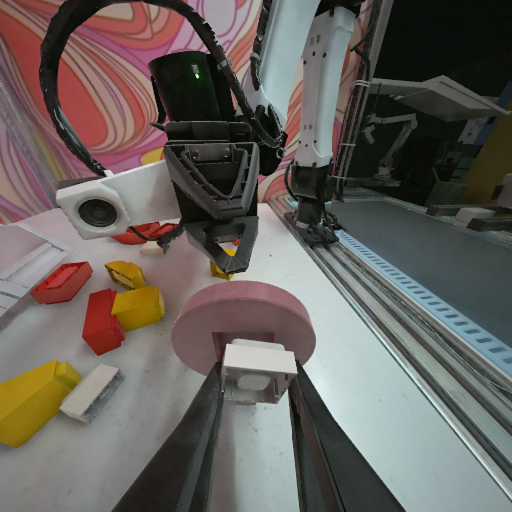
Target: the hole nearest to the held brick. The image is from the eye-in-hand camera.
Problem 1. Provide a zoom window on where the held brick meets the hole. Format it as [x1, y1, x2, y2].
[170, 270, 330, 430]
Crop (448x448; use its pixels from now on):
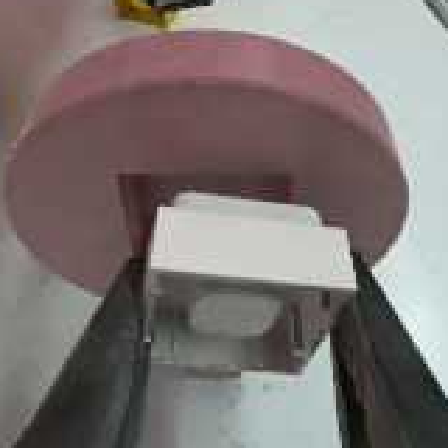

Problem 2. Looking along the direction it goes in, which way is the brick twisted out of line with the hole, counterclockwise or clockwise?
It's twisted 12° clockwise out of line.

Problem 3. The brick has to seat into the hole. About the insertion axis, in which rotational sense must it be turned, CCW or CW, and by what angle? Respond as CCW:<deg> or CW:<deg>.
CCW:12

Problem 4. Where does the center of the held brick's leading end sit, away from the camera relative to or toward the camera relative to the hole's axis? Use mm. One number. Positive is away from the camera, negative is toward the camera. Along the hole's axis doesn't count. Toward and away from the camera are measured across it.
-4.6

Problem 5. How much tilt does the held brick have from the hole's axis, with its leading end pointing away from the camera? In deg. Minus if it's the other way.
1

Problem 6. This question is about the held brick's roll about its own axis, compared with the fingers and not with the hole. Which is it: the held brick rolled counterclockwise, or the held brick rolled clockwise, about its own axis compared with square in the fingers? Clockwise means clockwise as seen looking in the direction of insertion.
clockwise

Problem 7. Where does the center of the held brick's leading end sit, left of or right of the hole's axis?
right

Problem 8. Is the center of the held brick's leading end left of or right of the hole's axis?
right
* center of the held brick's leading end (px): (234, 240)
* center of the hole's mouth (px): (206, 224)
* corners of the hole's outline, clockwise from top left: (115, 173), (292, 174), (282, 266), (134, 265)
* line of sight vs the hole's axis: 60°
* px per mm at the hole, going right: 4.9
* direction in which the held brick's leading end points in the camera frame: [-0.01, -0.52, 0.86]
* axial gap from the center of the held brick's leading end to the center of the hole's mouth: 5.7 mm
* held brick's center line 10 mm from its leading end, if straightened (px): (233, 300)
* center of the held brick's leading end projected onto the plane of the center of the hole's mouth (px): (234, 211)
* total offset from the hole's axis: 7.1 mm
